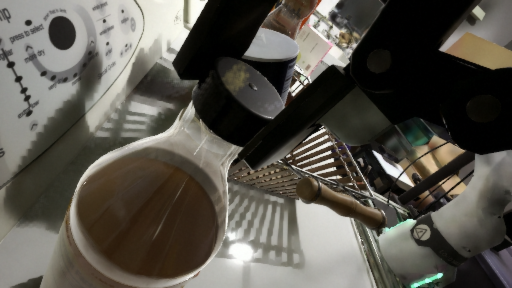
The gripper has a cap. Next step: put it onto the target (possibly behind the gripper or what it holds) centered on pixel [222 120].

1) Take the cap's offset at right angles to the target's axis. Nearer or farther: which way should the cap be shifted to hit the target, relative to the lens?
Nearer
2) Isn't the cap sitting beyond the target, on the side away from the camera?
Yes
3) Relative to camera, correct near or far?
Near
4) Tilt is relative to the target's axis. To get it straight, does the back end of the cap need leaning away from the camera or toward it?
Away from the camera
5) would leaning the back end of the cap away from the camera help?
yes
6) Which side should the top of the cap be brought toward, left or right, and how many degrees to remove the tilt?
Left, 3.6°
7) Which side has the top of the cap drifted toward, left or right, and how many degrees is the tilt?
Right, 3.6°
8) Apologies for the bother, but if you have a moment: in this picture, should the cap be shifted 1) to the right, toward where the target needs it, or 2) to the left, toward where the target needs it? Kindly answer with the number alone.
2
